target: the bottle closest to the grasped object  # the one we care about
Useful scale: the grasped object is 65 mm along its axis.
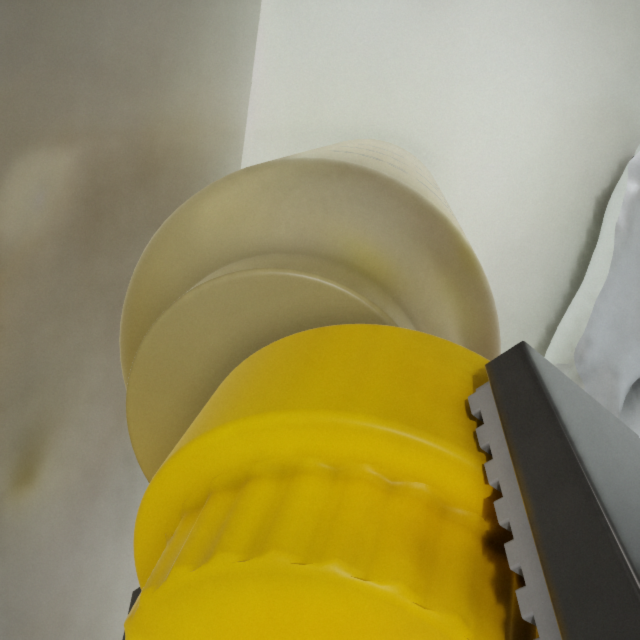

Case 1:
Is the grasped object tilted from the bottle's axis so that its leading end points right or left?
right
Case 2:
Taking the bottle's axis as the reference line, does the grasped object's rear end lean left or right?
left
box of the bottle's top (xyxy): [123, 267, 435, 562]
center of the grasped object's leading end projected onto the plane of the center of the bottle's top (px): (382, 453)
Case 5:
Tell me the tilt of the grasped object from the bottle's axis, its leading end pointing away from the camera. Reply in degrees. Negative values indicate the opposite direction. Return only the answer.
-13
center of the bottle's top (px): (276, 424)
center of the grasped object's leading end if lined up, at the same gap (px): (260, 462)
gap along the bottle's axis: 13.3 mm
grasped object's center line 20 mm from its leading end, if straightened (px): (374, 585)
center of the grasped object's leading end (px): (380, 495)
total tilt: 14 degrees
